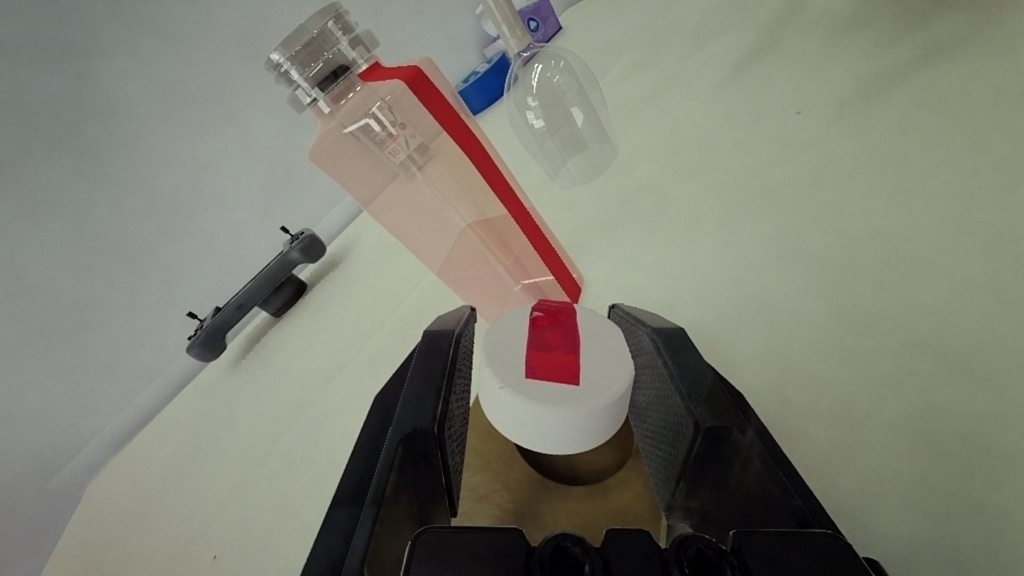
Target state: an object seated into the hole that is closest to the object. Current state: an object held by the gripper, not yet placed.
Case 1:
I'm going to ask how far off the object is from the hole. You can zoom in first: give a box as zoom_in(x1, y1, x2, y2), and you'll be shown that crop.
zoom_in(400, 246, 730, 576)
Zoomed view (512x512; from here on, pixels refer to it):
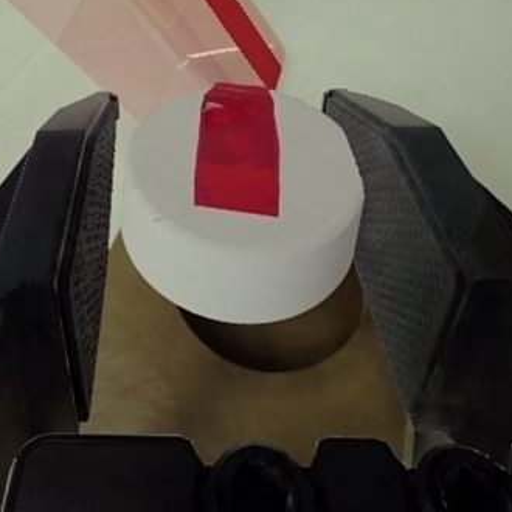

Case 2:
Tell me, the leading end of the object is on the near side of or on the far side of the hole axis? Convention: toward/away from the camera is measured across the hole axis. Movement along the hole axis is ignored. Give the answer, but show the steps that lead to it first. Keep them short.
Leading end at [237, 214], hole at [267, 264]
Gap along the axis ≈ 26.9 mm
Pushed straight in, it lands at [238, 278]
Its miss has a component of 16.4 px to the near side
Scale that way ≈ 4.64 px/mm
Offset = 16.4 / 4.64 = 3.5 mm
Answer: Near side

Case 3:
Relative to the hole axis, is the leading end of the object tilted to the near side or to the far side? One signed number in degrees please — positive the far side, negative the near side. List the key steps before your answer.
If it were straight, the object would be seen about 29° from end-on
It's seen about 40° from end-on
Its rear end leans 40 - 29 = 11° to the far side, so its leading end points to the near side
Answer: -11

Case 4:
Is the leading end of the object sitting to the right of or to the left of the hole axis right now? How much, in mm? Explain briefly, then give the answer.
Leading end at [237, 214], hole at [267, 264]
Gap along the axis ≈ 26.9 mm
Pushed straight in, it lands at [238, 278]
Its miss has a component of 29.0 px left
Scale that way ≈ 4.83 px/mm
Offset = 29.0 / 4.83 = 6.0 mm
Answer: 6.0 mm left

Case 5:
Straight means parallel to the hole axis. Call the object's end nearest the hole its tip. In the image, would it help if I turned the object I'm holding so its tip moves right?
Yes

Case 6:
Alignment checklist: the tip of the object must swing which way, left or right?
right
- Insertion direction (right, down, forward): [0.09, 0.69, 0.72]
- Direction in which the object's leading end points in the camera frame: [-0.01, 0.81, 0.58]
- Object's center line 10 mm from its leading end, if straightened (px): [236, 183]
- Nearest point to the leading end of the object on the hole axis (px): [271, 198]
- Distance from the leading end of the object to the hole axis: 7.0 mm
